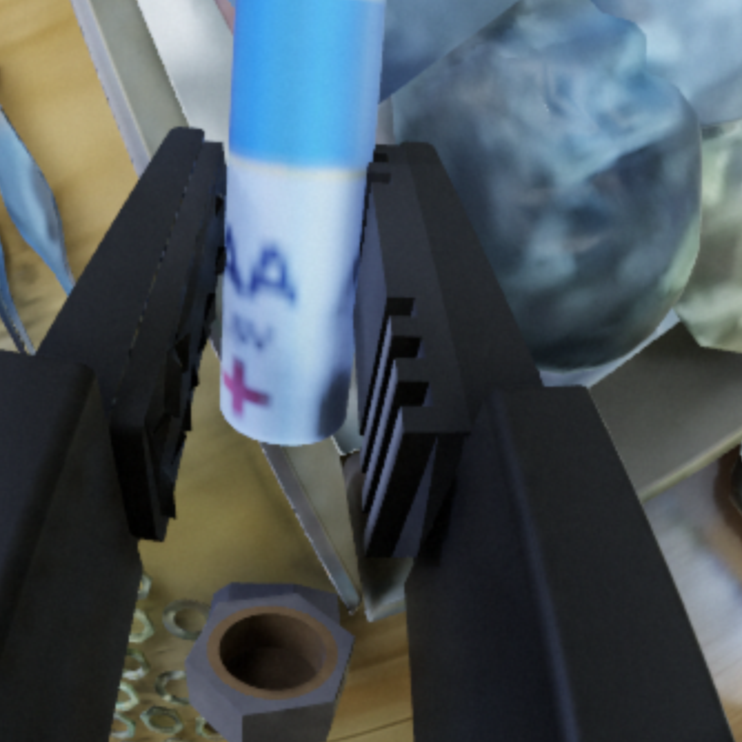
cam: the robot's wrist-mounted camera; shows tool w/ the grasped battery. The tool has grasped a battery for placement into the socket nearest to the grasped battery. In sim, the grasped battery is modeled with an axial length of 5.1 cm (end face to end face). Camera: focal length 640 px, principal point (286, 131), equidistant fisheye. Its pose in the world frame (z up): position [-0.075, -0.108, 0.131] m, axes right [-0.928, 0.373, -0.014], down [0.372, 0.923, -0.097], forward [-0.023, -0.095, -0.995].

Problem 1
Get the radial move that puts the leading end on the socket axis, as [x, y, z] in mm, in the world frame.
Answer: [-0.6, -0.2, -1.7]

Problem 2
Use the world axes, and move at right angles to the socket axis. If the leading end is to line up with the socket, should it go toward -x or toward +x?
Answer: -x

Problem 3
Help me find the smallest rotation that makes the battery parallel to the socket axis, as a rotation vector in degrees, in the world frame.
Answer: [-1, 1, 1]

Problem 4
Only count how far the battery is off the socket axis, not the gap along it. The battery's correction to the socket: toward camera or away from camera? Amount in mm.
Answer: Away from camera, 2 mm.

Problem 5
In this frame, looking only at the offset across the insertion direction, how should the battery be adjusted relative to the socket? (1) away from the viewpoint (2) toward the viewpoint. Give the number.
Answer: 1

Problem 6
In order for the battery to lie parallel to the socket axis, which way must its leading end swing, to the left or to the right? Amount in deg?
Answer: 0.9° right
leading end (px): (283, 415)
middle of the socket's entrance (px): (272, 650)
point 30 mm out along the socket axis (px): (279, 541)
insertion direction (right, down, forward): [-0.05, 0.98, 0.18]
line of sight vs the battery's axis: 55.1°
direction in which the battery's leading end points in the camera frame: [-0.06, 0.98, 0.16]
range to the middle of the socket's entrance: 12.0 cm
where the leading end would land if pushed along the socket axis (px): (269, 658)
